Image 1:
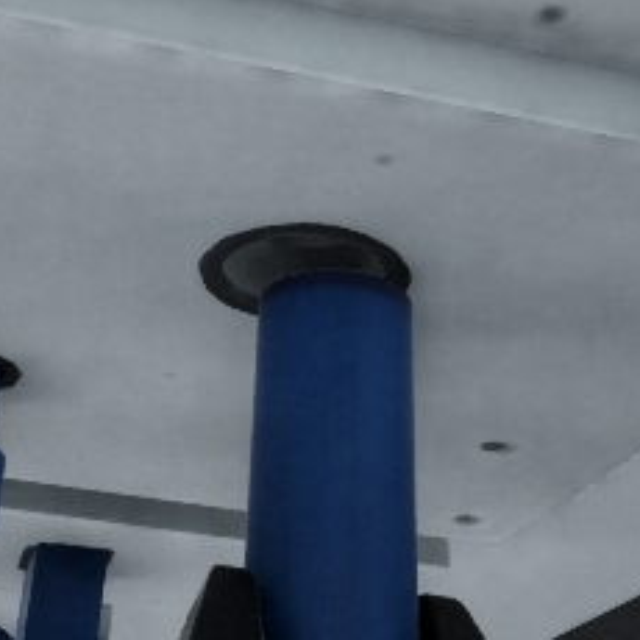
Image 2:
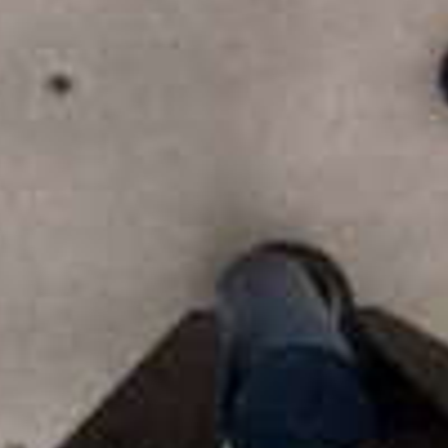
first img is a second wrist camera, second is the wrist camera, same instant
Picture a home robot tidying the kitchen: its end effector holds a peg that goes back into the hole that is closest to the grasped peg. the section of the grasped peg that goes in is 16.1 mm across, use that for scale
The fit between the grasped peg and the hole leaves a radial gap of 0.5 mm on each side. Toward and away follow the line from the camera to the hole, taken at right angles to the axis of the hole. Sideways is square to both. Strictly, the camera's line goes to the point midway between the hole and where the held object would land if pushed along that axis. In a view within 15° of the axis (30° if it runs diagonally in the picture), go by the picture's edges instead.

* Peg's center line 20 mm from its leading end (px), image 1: (331, 488)
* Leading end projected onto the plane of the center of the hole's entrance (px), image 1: (335, 291)
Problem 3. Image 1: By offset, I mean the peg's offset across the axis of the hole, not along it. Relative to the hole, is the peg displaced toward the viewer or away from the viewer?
Away from the viewer
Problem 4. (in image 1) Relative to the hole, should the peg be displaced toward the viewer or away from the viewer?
Toward the viewer
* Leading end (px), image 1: (335, 302)
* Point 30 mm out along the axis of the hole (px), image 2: (313, 368)
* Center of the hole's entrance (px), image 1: (303, 276)
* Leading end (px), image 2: (263, 298)
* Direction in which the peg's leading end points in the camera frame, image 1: [0.05, -0.83, 0.56]
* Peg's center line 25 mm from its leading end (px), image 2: (278, 345)
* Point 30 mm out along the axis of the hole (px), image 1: (292, 569)
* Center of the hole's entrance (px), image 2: (288, 308)
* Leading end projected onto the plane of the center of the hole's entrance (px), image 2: (263, 296)
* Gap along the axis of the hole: 1.2 mm
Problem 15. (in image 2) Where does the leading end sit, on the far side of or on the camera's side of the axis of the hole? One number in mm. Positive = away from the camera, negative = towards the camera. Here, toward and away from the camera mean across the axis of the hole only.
-3.4
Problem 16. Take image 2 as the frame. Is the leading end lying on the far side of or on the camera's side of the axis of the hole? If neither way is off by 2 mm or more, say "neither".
Camera's side
